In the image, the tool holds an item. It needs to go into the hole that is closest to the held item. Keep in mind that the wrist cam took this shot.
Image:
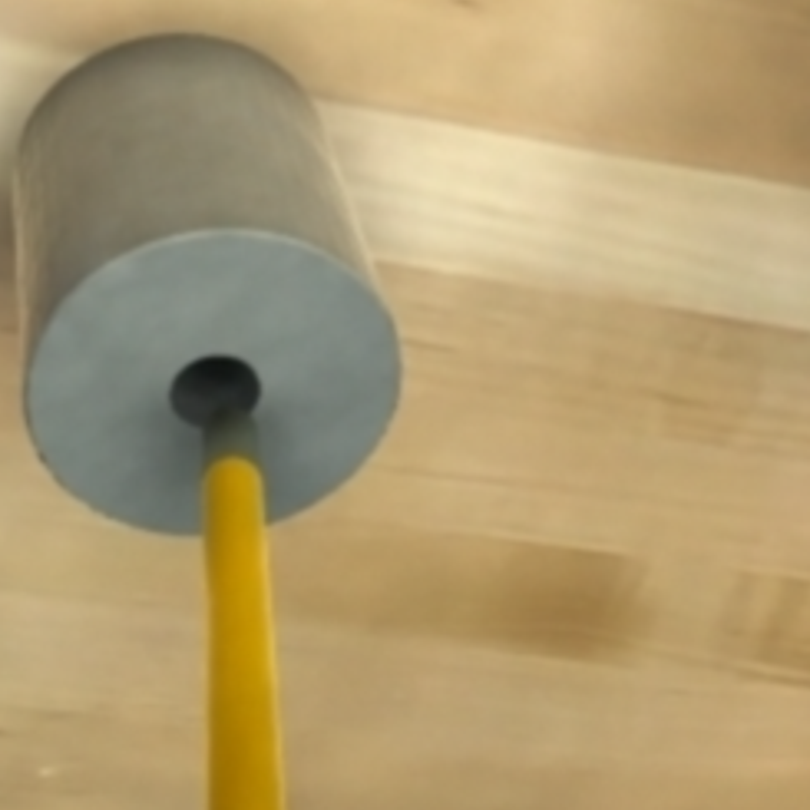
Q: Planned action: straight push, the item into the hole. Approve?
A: Not yet. Swing the item's rear end 4 deg to the right and 12 deg away from the viewer, pivoting on its leading end. Shift the item 4 mm toward the viewer. Then guide it straight in.
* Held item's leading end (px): (230, 424)
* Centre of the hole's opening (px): (215, 392)
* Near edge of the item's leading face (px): (226, 403)
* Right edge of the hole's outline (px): (260, 383)
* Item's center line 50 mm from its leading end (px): (239, 659)
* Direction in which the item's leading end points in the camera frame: [0.01, -0.27, 0.96]
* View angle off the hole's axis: 39 deg
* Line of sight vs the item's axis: 28 deg
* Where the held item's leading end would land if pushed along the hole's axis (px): (228, 414)
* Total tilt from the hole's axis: 13 deg
